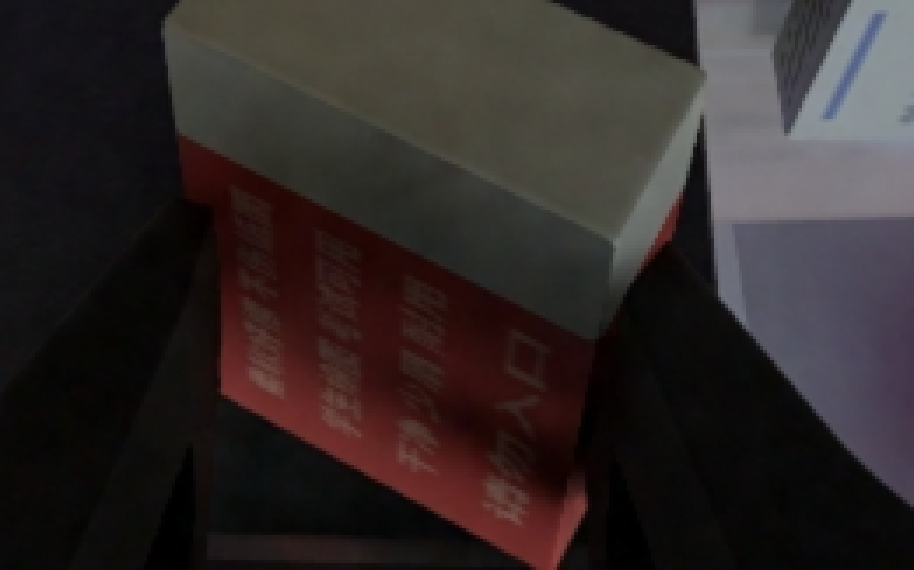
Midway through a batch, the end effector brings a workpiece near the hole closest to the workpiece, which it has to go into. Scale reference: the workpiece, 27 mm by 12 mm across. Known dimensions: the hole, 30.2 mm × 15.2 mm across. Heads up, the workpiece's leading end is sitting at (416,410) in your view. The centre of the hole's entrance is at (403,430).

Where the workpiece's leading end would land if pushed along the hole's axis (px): (414,428)
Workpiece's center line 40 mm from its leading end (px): (431,88)
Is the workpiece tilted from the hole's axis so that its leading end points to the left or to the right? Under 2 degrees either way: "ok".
ok
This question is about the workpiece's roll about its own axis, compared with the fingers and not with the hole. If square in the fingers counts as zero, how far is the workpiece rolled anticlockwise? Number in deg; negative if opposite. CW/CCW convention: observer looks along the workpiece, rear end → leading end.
-28.2
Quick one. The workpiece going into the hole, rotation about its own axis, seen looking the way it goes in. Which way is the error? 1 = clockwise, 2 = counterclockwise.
1
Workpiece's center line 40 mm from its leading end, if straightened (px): (439,169)
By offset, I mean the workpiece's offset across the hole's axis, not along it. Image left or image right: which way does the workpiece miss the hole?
Image right
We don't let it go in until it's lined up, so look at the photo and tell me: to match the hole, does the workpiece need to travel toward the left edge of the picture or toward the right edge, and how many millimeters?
Toward the left edge, 0.8 mm
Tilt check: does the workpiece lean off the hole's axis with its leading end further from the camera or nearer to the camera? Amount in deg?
Nearer, 7.0 degrees
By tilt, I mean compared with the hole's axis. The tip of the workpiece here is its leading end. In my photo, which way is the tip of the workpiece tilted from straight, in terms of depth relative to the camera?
Toward the camera
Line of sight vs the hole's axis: 17.3 degrees
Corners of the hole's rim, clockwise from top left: (201,323), (608,334), (618,544), (185,532)
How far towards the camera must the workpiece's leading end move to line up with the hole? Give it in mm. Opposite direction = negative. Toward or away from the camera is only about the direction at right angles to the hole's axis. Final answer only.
0.2
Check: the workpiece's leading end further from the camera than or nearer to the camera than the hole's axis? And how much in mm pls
Further, 0.2 mm
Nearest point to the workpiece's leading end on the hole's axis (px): (405,412)
